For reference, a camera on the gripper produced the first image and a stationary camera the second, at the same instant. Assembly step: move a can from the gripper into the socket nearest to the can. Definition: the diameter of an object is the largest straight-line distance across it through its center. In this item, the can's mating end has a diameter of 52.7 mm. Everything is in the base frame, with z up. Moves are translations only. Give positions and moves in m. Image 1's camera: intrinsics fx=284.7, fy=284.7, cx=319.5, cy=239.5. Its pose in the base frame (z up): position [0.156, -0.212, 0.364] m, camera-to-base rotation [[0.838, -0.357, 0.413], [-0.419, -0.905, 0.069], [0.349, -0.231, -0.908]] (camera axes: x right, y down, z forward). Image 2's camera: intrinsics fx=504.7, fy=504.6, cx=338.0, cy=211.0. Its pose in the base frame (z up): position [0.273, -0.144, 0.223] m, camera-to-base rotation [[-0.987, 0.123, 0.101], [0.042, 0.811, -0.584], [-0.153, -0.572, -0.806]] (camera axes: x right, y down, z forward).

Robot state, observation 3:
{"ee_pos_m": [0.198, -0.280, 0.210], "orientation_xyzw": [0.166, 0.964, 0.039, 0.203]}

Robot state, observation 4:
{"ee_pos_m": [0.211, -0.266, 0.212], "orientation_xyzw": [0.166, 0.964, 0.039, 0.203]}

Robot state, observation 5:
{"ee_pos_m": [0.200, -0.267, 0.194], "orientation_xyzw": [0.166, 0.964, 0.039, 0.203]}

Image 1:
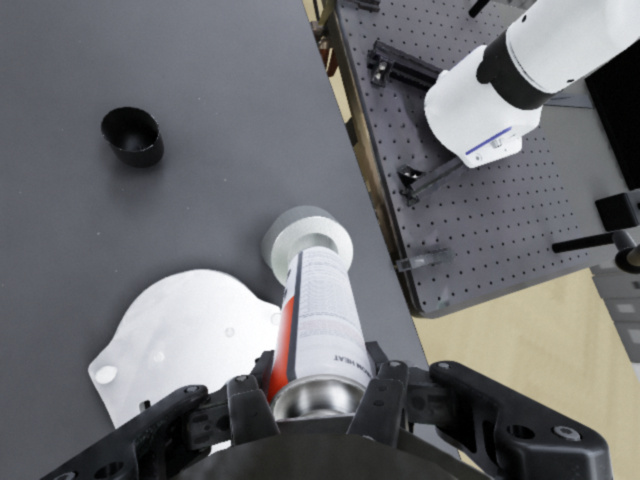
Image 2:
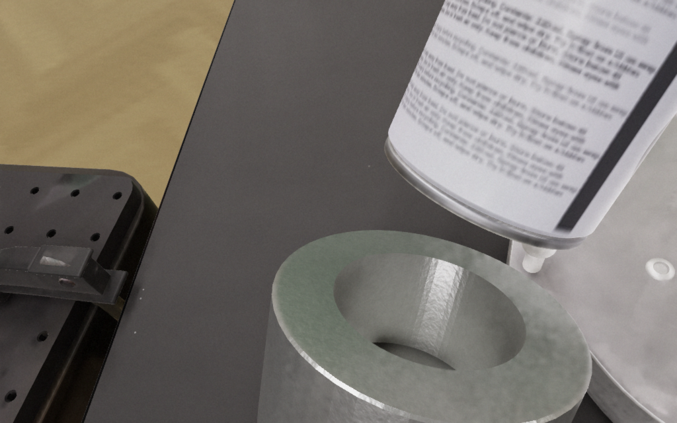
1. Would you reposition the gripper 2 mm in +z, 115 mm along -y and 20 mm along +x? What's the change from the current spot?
[0.020, -0.115, 0.002]
